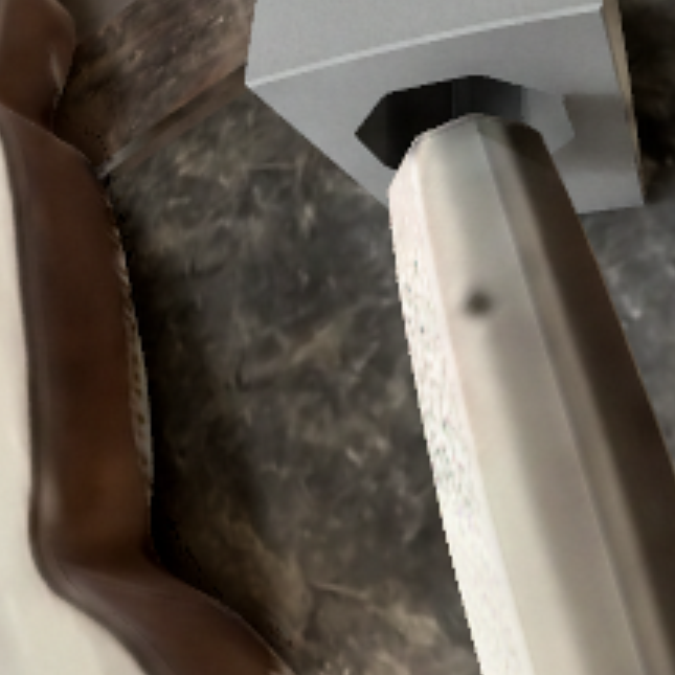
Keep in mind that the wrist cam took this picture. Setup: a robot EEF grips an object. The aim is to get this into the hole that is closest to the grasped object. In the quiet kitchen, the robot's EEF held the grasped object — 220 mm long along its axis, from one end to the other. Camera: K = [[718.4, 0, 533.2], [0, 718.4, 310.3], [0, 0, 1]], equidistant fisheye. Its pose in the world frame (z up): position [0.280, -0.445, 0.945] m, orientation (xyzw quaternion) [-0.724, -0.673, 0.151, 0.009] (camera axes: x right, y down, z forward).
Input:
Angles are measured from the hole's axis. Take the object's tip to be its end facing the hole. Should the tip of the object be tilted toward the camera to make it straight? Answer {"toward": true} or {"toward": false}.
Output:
{"toward": true}
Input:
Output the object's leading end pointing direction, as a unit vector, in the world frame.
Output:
[-0.95, -0.26, -0.20]
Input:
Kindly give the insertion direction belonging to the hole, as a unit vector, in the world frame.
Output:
[-1.00, -0.01, 0.00]
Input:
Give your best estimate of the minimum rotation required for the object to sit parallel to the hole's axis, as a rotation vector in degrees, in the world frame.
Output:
[0, 12, -14]
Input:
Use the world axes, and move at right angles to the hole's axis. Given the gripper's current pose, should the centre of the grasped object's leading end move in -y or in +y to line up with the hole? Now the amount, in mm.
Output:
-y, 1 mm
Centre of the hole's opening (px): (465, 134)
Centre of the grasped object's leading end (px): (468, 160)
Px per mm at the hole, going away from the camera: 3.2
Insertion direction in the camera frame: [-0.06, -0.97, 0.23]
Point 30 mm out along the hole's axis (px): (474, 339)
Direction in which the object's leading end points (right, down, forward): [-0.26, -0.85, 0.46]
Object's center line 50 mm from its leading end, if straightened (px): (486, 533)
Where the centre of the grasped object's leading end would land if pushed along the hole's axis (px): (466, 128)
